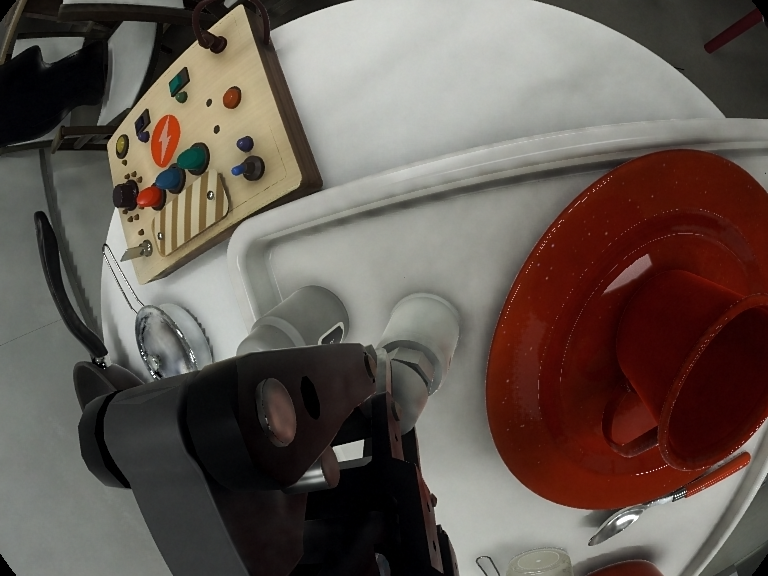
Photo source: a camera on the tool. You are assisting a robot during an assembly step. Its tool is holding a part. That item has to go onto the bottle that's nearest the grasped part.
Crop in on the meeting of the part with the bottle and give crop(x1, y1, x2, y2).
crop(340, 320, 460, 440)
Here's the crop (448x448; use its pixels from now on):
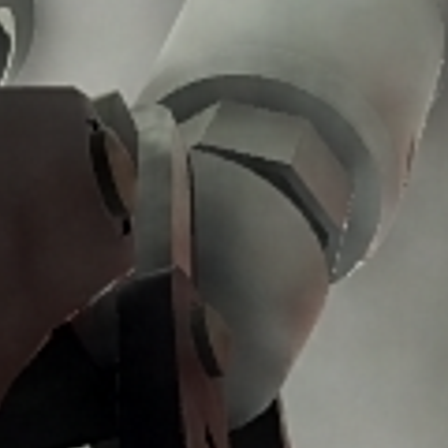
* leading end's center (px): (187, 265)
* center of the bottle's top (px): (228, 244)
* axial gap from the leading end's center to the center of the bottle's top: 3 mm
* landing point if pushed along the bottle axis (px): (193, 251)

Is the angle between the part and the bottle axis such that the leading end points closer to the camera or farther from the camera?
closer

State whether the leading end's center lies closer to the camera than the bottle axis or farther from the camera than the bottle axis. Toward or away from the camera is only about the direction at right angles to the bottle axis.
farther

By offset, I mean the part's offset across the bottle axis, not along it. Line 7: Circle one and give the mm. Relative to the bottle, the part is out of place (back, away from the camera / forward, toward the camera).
Back, away from the camera, 3 mm

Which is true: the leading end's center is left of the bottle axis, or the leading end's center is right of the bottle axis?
left
